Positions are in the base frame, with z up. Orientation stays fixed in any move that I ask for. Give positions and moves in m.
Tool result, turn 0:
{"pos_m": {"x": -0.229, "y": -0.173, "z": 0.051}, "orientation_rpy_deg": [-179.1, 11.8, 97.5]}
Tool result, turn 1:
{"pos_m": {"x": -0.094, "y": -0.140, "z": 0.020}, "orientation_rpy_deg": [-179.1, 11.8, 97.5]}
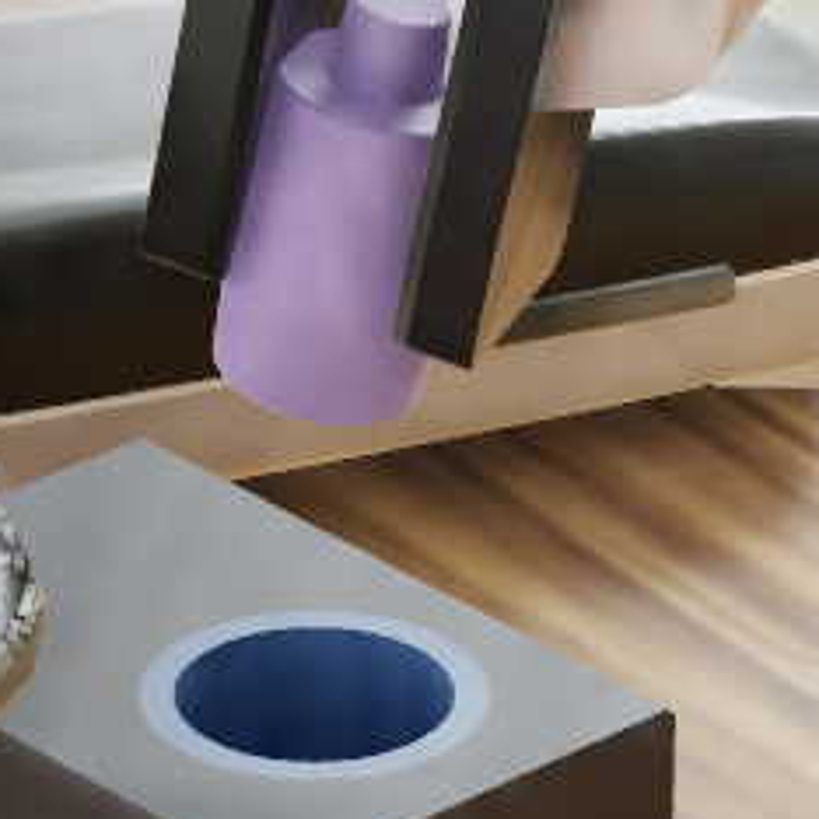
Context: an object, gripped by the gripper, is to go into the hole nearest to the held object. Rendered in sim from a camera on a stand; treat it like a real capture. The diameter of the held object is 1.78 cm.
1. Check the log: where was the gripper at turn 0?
{"x": -0.229, "y": -0.173, "z": 0.051}
